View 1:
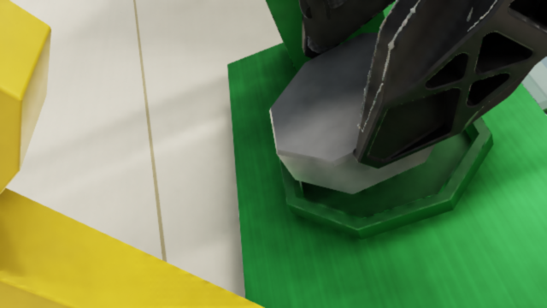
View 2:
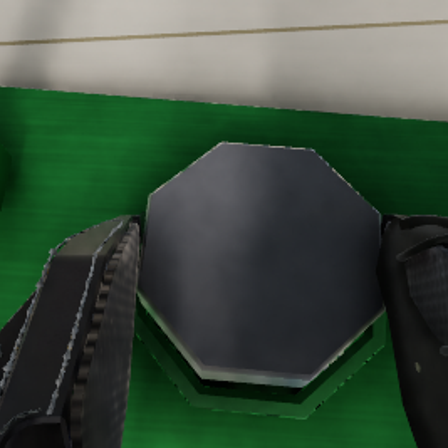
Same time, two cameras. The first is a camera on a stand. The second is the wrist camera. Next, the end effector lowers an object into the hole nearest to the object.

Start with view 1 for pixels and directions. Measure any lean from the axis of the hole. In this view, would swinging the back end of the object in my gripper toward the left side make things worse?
Yes
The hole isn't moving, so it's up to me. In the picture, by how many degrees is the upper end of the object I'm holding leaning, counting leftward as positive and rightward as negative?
7°
